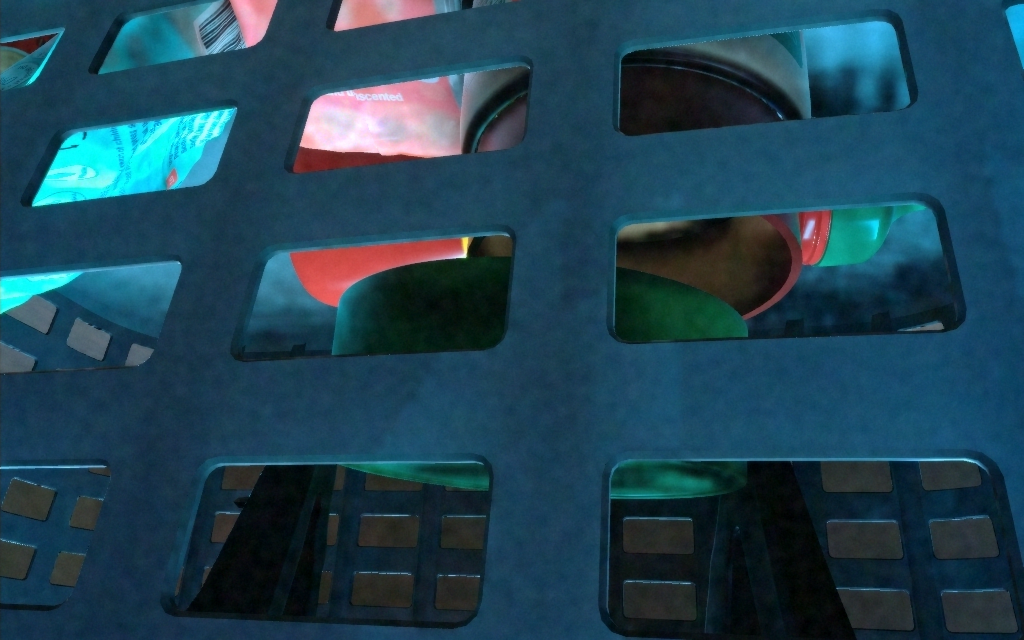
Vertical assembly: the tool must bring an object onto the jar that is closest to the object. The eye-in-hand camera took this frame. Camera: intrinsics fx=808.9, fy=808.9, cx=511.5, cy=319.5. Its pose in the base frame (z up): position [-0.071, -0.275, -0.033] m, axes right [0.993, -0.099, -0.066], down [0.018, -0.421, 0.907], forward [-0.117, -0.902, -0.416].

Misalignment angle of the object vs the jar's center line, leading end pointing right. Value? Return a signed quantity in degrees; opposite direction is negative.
1
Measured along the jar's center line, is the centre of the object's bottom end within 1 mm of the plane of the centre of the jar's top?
no
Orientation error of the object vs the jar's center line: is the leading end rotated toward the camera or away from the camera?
toward
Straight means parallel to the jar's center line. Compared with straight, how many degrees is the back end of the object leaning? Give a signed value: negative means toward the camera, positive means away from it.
+7°
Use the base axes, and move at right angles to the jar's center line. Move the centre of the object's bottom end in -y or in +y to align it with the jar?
-y
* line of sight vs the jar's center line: 62°
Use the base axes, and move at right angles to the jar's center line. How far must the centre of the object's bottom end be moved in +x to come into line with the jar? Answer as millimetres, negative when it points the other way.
15.0
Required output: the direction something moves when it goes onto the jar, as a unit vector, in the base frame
[0.00, 0.00, -1.00]
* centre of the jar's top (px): [629, 275]
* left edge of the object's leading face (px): [346, 321]
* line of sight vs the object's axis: 73°
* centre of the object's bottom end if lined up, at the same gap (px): [628, 346]
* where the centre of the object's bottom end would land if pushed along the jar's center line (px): [544, 259]
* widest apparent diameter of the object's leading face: 410 px
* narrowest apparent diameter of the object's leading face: 121 px
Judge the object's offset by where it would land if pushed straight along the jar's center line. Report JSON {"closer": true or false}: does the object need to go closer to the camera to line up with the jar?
{"closer": false}
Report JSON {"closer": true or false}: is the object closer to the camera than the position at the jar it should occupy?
{"closer": true}
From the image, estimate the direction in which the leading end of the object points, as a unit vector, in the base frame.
[0.02, 0.12, -0.99]
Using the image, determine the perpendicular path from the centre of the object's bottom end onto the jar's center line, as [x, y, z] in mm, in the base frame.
[15.0, -5.4, 0.0]
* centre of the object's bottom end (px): [540, 331]
